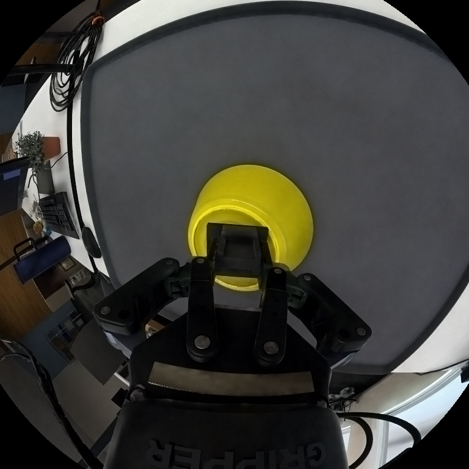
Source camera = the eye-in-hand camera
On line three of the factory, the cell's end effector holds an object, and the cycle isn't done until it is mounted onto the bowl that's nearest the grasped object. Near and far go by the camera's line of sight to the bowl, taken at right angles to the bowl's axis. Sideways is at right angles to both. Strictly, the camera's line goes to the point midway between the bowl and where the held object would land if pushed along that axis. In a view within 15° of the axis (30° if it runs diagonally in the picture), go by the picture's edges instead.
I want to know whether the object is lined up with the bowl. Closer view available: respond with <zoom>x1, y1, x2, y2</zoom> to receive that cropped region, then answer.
<zoom>130, 130, 320, 320</zoom>
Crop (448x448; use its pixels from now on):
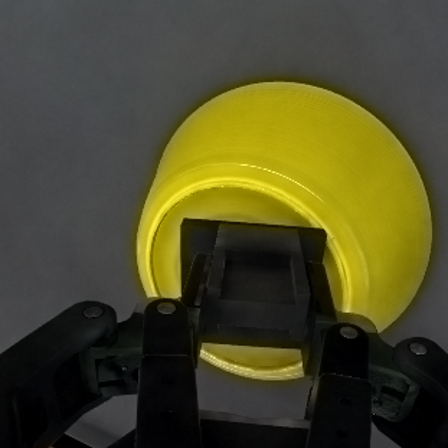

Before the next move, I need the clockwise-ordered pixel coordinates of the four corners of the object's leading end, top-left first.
(183, 217), (324, 228), (305, 346), (182, 338)

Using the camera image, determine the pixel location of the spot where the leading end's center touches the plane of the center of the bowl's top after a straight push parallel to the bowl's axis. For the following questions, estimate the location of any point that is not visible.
(260, 271)

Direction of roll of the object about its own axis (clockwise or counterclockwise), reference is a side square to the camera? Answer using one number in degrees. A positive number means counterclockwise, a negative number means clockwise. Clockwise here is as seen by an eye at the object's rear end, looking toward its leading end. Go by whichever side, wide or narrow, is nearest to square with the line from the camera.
-2

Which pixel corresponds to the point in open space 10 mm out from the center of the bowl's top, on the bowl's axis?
(233, 294)

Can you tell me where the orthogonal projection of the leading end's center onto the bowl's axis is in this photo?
(228, 301)

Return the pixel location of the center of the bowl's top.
(241, 284)

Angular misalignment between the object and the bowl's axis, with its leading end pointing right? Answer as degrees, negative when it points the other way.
-16

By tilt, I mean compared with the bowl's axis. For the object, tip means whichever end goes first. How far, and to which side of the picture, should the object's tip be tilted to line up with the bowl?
16° to the right

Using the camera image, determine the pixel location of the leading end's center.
(248, 287)

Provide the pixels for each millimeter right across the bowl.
2.1

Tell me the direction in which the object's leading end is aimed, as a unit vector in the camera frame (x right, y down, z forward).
[0.02, -0.42, 0.91]

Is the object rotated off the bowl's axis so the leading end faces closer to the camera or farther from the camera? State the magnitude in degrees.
11° farther

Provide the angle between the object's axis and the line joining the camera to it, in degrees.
30

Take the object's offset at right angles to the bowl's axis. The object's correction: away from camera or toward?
Away from the camera.

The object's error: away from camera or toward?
Toward the camera.

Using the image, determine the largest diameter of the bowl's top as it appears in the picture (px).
245

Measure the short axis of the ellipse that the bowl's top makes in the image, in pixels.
199
